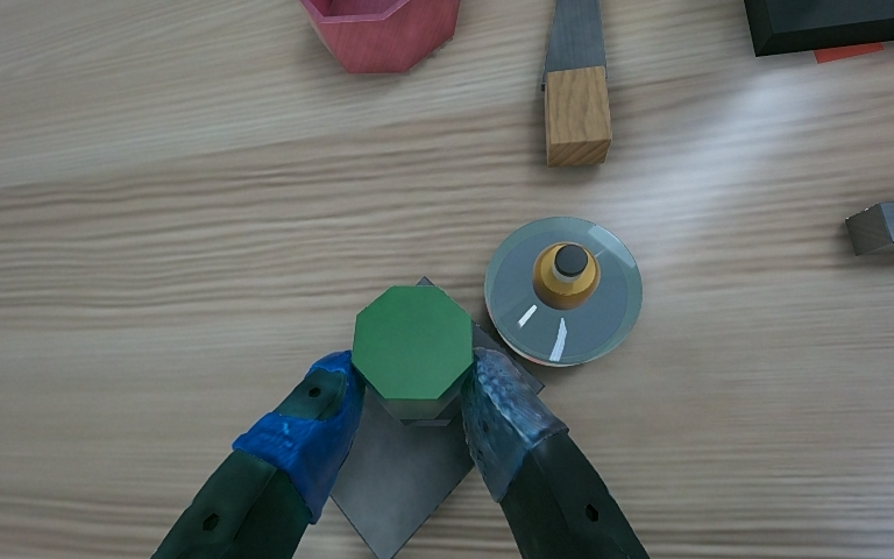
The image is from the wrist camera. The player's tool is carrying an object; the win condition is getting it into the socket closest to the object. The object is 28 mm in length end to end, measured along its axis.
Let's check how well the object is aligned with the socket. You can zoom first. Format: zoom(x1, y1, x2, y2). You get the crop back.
zoom(320, 260, 540, 480)
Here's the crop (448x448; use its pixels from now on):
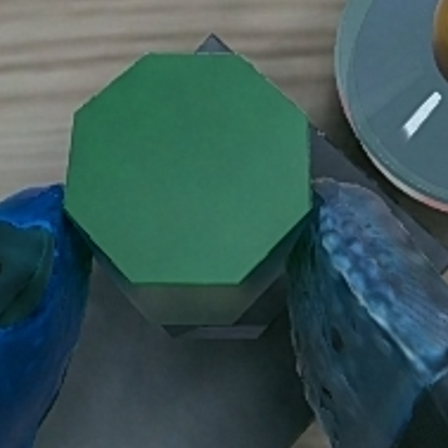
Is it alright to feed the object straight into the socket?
Not yet. Tilt the object's rear end 14° left and 13° down in the image, pivoting on its leading end. Then slide it straight in.
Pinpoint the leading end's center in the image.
[195, 229]
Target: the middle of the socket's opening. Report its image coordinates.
[213, 231]
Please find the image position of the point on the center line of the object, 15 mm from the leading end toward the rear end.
[192, 196]
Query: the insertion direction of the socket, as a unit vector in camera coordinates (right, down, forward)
[0.20, 0.25, 0.95]
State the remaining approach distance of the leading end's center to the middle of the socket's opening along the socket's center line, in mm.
Unclear from nearly end-on: probably 5 to 17 mm. A look from the side would help.
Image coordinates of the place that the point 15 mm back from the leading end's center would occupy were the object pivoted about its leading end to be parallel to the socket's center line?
[158, 227]
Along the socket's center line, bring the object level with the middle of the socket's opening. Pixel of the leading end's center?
[213, 229]
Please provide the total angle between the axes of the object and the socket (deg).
20
